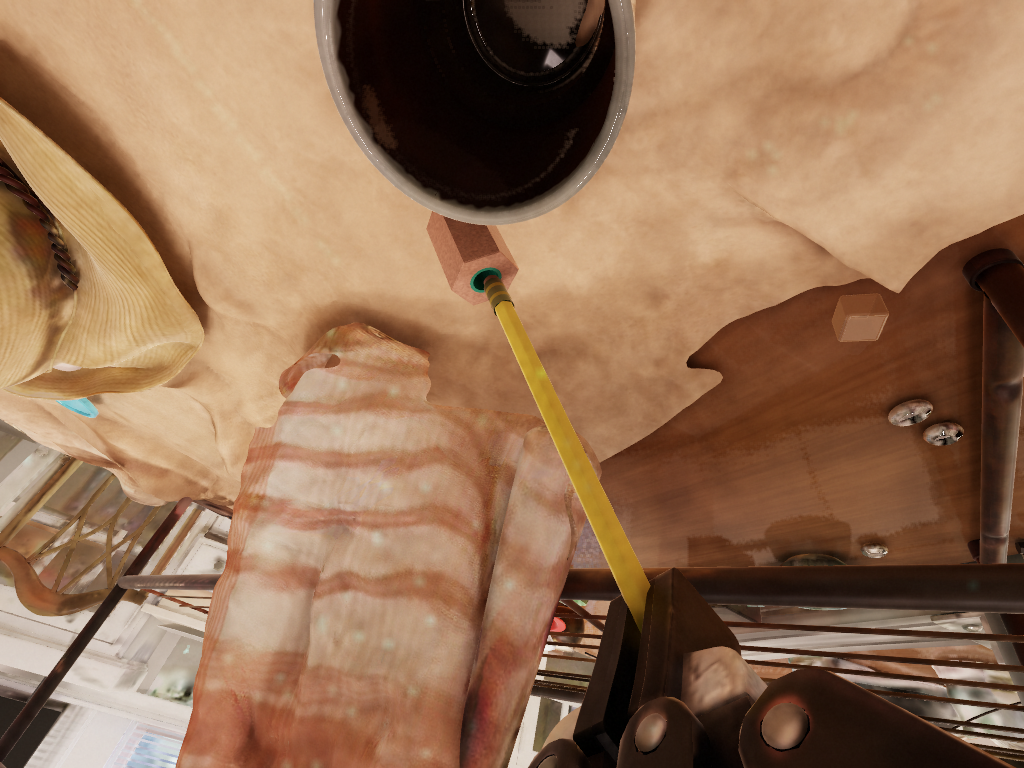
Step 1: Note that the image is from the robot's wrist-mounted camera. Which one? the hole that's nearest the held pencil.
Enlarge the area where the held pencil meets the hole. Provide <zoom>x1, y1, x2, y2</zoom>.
<zoom>430, 230, 540, 340</zoom>
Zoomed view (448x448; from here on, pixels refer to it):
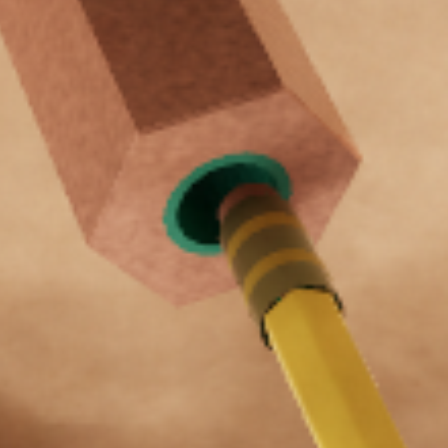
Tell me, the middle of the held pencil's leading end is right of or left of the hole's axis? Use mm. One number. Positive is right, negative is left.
1.7
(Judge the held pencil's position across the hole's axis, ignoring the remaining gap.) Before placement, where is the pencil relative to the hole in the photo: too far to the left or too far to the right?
It's too far to the right.
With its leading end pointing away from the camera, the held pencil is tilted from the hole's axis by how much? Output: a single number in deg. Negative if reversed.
9.4
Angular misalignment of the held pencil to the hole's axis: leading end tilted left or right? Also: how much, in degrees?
0.3° right
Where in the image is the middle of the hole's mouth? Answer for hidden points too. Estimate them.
[228, 205]
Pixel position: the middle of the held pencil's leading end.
[247, 205]
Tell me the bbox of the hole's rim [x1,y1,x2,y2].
[176, 162, 279, 245]
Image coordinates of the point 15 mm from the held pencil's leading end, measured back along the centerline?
[293, 302]
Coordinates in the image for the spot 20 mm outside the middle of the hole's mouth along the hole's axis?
[300, 358]
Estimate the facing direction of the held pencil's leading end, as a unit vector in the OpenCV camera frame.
[-0.30, -0.72, 0.63]
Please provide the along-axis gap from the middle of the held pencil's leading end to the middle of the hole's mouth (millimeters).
1.2
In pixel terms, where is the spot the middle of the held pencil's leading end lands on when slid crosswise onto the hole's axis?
[232, 213]
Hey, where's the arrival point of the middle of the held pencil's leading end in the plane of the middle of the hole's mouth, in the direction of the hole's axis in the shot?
[243, 196]
